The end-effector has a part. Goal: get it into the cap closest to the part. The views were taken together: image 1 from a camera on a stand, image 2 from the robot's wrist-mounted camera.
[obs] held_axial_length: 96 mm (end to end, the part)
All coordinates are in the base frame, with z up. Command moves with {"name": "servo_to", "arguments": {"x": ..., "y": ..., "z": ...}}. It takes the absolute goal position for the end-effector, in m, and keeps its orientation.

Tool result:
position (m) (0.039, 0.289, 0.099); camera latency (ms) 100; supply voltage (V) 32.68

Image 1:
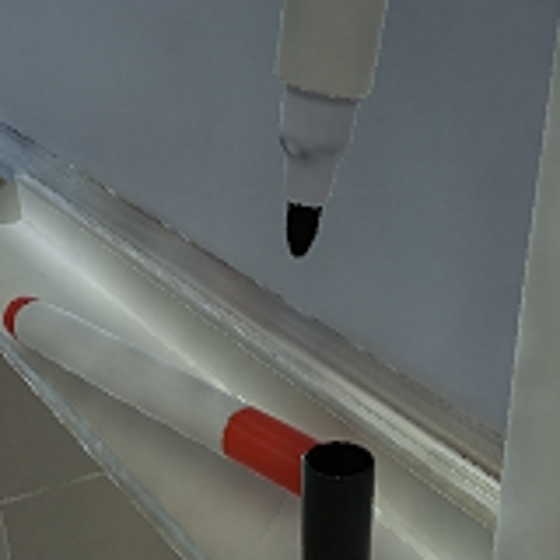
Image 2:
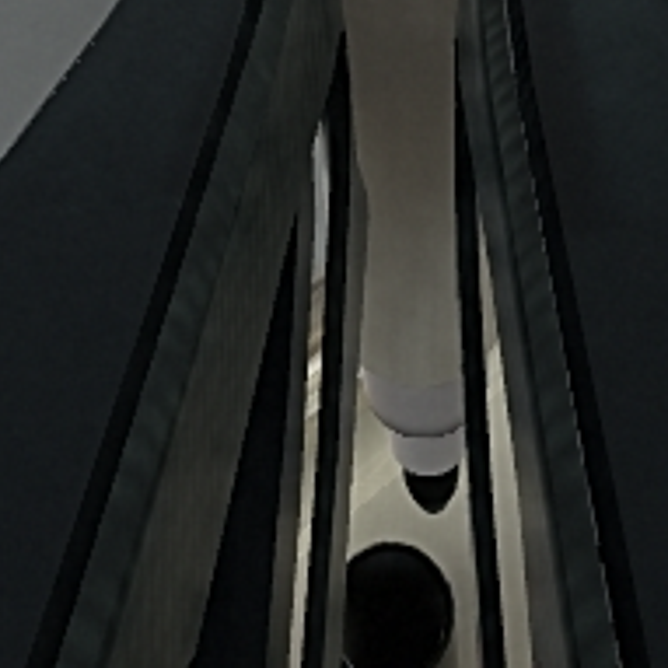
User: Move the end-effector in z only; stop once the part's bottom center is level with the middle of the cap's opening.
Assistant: {"name": "servo_to", "arguments": {"x": 0.039, "y": 0.289, "z": 0.067}}

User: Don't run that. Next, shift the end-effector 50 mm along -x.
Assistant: {"name": "servo_to", "arguments": {"x": -0.011, "y": 0.289, "z": 0.099}}
